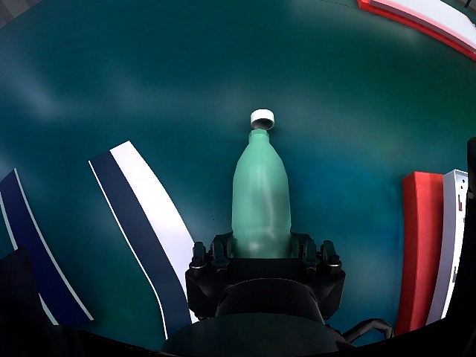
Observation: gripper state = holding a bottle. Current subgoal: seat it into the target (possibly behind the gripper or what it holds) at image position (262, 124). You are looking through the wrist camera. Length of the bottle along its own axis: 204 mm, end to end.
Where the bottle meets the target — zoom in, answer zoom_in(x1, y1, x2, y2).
zoom_in(210, 100, 320, 210)
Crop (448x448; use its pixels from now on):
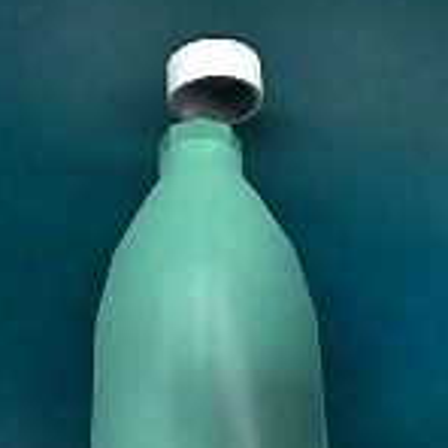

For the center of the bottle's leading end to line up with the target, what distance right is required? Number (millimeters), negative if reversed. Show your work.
Leading end at [199, 144], target at [215, 101]
Gap along the axis ≈ 18.4 mm
Pushed straight in, it lands at [197, 94]
Its miss has a component of 17.9 px left
Scale that way ≈ 3.14 px/mm
Offset = 17.9 / 3.14 = 5.7 mm
Final answer: 5.7

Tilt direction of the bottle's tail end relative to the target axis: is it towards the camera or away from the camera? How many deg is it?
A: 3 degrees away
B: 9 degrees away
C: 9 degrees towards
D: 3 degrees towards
C

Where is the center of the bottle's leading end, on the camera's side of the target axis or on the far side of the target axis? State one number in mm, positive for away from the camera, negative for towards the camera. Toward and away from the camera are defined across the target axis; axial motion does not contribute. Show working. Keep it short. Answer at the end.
Leading end at [199, 144], target at [215, 101]
Gap along the axis ≈ 18.4 mm
Pushed straight in, it lands at [197, 94]
Its miss has a component of 8.3 px towards the camera
Scale that way ≈ 1.7 px/mm
Offset = 8.3 / 1.7 = 4.9 mm
Final answer: -4.9
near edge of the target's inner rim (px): [215, 78]
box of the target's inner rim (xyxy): [175, 79, 256, 123]
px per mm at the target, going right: 3.1
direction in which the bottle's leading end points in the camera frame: [0.02, -0.88, 0.47]
